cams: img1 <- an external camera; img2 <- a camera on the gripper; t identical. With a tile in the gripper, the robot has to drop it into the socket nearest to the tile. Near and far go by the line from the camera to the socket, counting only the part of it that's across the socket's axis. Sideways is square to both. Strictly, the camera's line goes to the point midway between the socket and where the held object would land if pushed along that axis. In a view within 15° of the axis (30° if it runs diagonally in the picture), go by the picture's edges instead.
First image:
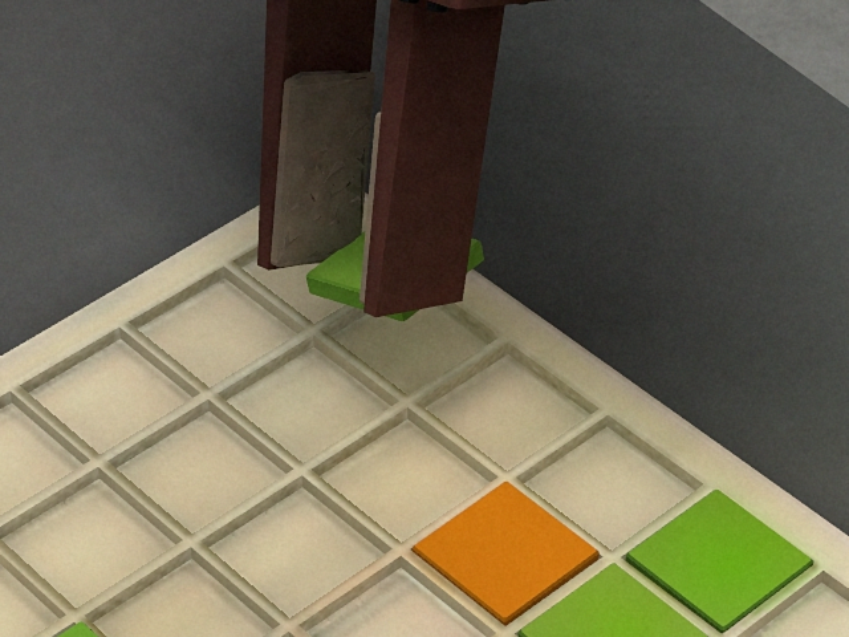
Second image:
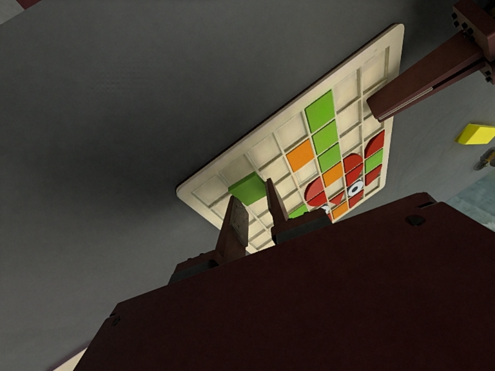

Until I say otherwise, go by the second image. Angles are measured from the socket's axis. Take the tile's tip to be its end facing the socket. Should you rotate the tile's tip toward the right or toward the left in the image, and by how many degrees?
Toward the left, 15.9°

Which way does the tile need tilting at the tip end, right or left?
Left

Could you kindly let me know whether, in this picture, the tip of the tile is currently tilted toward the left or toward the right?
The tip is tilted toward the right.

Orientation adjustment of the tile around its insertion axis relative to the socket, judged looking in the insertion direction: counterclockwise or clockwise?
clockwise

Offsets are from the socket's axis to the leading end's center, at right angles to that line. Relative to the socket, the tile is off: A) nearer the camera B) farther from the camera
B

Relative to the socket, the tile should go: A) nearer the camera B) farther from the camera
A

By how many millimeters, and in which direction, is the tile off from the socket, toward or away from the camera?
4 mm away from the camera
